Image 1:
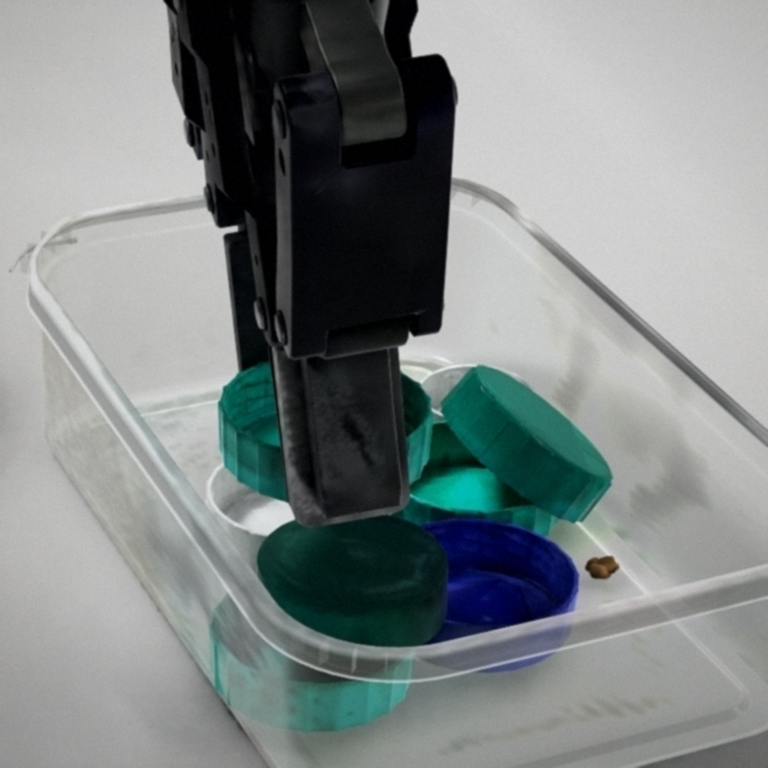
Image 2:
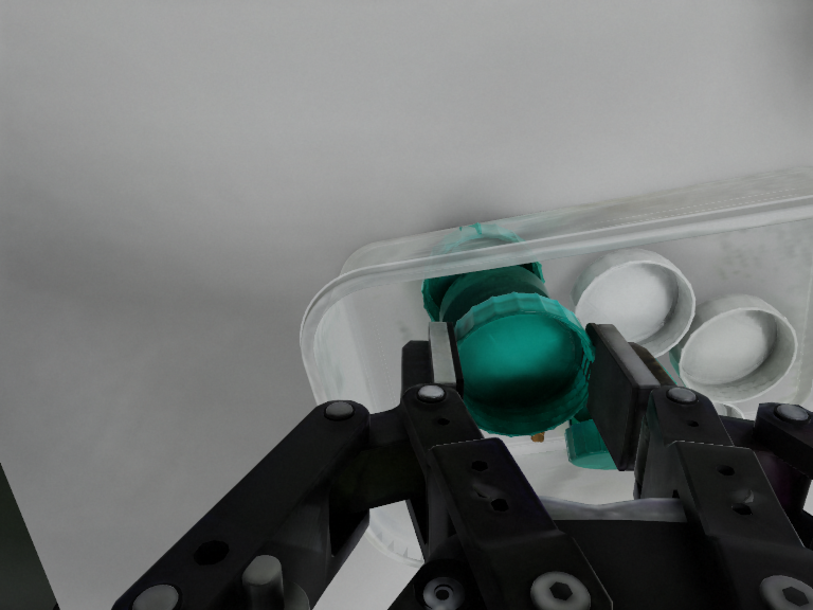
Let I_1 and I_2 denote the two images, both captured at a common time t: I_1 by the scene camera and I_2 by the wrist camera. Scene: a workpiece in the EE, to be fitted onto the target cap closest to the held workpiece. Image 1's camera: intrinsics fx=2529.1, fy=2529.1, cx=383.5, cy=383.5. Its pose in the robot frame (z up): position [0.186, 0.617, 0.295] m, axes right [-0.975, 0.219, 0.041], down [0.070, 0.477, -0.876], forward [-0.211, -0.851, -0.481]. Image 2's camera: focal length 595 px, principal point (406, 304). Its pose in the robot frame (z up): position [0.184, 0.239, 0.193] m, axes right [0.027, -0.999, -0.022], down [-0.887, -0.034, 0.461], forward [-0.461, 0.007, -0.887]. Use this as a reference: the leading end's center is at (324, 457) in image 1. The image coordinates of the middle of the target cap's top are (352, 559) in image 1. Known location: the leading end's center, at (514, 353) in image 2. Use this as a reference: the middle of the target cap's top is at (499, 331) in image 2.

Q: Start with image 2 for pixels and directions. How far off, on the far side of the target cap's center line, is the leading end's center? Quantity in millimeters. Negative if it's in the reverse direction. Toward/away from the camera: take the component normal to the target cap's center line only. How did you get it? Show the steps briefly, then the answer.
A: Image 2: leading end at (514, 353), target cap at (499, 331)
Image 1: leading end at (324, 457), target cap at (352, 559)
Let g be the gap along the axis, d the offset away from image 2's camera, and s the offset to the right in image 2
s ≈ 2.7 mm
In image 2 it looks 6.9 mm out along the axis: 0.51 g + 0.86 d - 0.01 s = 6.9
In image 1 it looks 19.1 mm out along the axis: 0.84 g + 0.28 d + 0.46 s = 19.1
Solving: g = 23.2 mm, d = -5.7 mm
Answer: -5.7

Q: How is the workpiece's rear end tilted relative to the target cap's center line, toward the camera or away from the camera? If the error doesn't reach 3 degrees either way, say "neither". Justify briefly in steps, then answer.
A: If it were straight, the workpiece would be seen about 33° from end-on
It's seen about 34° from end-on
Its rear end leans 34 - 33 = 1° away from the camera, so its leading end points toward the camera
Answer: neither

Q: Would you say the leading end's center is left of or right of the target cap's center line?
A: Right

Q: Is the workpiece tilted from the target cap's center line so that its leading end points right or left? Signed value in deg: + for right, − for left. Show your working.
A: Leading end at (514, 353)
10 mm back along its center line: (520, 373)
If it were straight, that would be at (519, 373)
The difference has a component of 0.3 px right
At about 3.81 px/mm, that's 0.3 / 3.81 = 0.1 mm
Its rear end leans asin(0.1 / 10) = 1° that way, so its leading end points left
Answer: -1
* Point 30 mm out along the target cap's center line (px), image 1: (358, 426)
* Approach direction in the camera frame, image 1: [-0.04, 0.88, 0.48]
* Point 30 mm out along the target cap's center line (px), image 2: (512, 385)
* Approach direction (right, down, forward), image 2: [0.02, -0.46, 0.89]
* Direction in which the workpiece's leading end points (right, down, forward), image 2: [0.01, -0.47, 0.88]
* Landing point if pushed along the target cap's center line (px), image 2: (504, 314)
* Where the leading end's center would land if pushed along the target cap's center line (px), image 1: (320, 559)

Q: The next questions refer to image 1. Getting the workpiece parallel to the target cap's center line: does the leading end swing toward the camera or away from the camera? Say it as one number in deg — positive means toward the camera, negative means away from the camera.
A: -1
